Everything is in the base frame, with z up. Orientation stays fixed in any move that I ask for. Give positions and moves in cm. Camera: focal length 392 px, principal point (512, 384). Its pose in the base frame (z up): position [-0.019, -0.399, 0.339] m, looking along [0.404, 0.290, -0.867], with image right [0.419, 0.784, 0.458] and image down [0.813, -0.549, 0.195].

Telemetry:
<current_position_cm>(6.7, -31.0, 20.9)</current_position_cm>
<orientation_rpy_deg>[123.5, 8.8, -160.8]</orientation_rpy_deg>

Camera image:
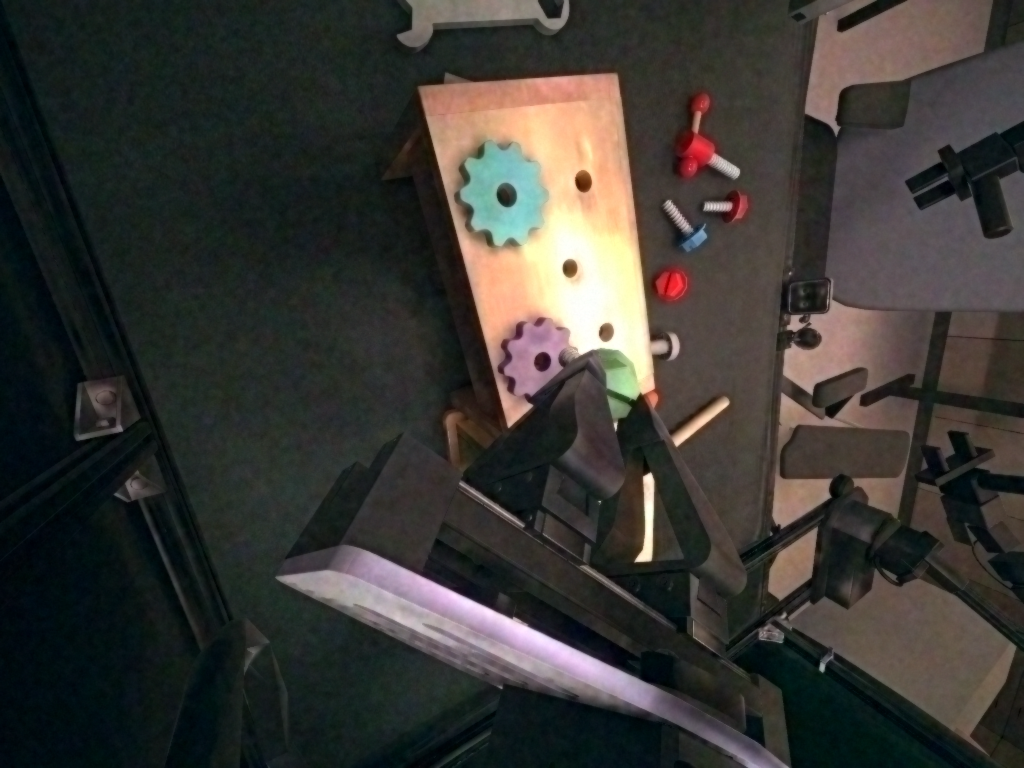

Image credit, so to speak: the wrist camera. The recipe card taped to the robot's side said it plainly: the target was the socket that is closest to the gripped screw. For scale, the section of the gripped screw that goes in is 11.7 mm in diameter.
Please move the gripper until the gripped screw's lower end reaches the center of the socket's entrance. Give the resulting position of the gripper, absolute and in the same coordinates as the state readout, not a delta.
(7.1, -31.5, 18.8)
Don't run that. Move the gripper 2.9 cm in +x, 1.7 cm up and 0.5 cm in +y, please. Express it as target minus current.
(2.9, 0.5, 1.7)
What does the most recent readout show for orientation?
[123.5, 8.8, -160.8]
